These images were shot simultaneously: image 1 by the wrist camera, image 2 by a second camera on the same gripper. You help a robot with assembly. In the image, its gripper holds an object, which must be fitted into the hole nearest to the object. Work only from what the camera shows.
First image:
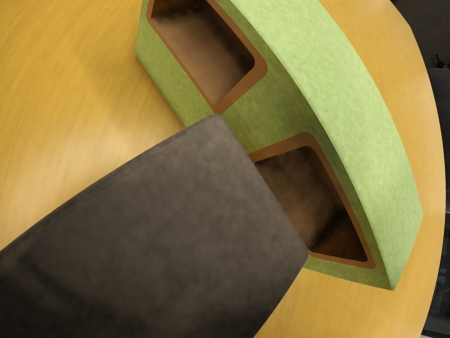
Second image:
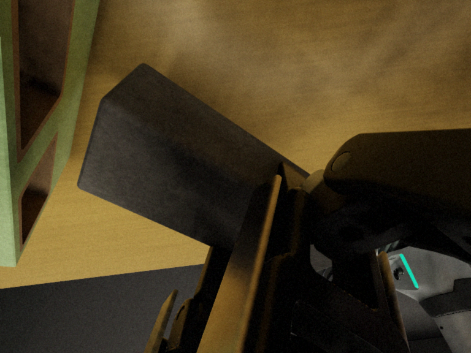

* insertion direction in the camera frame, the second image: [-0.83, -0.29, -0.48]
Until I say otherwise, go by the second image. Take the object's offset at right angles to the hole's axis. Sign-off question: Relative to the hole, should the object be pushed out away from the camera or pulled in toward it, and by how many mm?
In toward the camera, 17 mm
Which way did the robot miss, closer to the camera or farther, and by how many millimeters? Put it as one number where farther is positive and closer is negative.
+17 mm
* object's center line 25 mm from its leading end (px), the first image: [181, 251]
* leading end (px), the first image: [238, 197]
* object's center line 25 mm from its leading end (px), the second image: [165, 157]
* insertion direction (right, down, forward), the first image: [0.72, -0.57, 0.40]
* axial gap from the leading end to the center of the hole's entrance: 18 mm
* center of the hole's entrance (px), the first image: [311, 212]
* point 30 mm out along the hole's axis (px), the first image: [256, 273]
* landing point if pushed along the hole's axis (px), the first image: [274, 165]
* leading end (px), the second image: [106, 126]
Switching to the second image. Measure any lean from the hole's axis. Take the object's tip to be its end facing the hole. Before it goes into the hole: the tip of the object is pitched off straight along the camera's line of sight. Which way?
Away from the lens
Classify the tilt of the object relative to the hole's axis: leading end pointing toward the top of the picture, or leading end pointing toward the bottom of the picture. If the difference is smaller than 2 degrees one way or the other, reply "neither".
up
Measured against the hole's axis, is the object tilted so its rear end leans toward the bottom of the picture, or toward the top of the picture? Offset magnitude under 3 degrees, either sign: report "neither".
down
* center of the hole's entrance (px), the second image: [47, 57]
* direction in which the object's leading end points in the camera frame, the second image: [-0.82, -0.46, -0.34]
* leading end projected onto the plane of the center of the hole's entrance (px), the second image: [49, 105]
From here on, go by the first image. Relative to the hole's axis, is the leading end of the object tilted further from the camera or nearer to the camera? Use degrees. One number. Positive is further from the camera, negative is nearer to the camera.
12
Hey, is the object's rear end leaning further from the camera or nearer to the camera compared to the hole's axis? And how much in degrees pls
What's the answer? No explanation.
12 degrees nearer
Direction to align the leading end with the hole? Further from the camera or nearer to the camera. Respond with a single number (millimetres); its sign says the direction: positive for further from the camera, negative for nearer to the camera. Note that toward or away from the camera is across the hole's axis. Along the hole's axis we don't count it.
6
